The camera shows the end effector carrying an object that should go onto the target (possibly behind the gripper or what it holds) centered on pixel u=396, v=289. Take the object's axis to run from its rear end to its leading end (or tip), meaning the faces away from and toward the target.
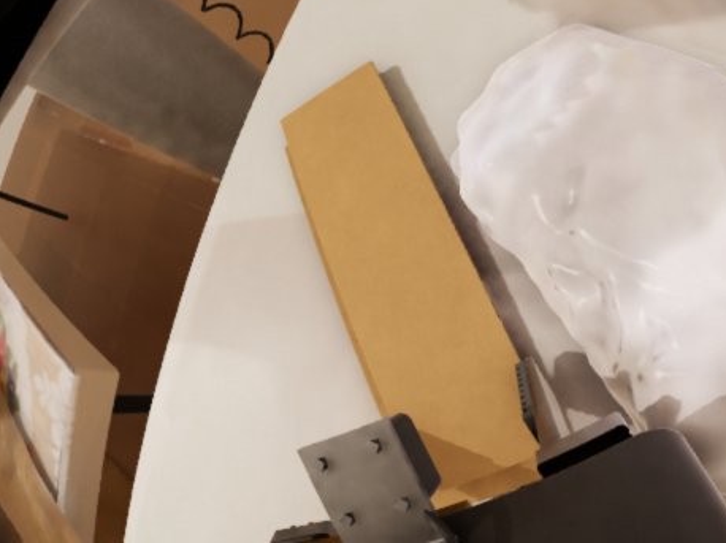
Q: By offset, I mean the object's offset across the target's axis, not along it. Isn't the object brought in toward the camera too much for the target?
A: No

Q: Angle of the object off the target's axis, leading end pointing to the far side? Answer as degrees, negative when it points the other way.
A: 1

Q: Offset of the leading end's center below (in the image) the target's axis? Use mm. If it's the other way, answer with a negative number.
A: -13

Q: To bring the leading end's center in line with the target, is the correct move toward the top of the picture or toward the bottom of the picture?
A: down
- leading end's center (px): (396, 260)
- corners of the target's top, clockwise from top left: (283, 147), (374, 87), (558, 472), (425, 518)
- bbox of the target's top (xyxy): [283, 87, 558, 518]
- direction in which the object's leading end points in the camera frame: [0.37, 0.32, 0.87]
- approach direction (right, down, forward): [0.39, 0.33, 0.86]
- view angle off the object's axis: 24 deg
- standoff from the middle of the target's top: 4 mm
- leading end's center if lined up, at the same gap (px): (393, 288)
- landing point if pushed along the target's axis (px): (399, 261)
